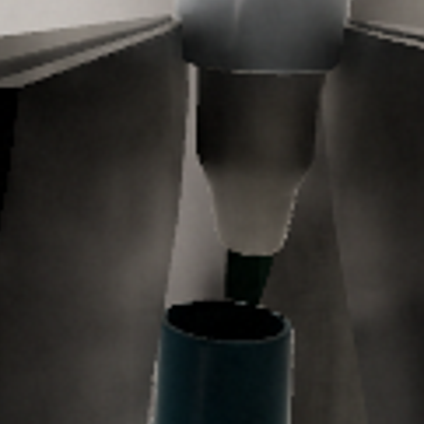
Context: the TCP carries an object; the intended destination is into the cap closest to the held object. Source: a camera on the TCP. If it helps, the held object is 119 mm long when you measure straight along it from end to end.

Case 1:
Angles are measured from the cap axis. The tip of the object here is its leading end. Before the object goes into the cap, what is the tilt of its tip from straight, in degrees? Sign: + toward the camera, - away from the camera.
-11°
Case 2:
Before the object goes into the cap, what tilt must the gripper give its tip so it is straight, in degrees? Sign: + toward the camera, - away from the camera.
+11°
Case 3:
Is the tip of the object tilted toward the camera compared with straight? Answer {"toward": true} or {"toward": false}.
{"toward": false}
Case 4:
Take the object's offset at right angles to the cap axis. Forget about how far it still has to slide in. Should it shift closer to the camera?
No
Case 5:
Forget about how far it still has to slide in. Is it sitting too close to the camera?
Yes
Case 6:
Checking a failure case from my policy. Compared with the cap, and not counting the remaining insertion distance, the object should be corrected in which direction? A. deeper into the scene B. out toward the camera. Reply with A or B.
A
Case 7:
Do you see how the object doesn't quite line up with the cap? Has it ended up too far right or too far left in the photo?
It's ended up too far right.
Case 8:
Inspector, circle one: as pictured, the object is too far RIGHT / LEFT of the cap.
Right
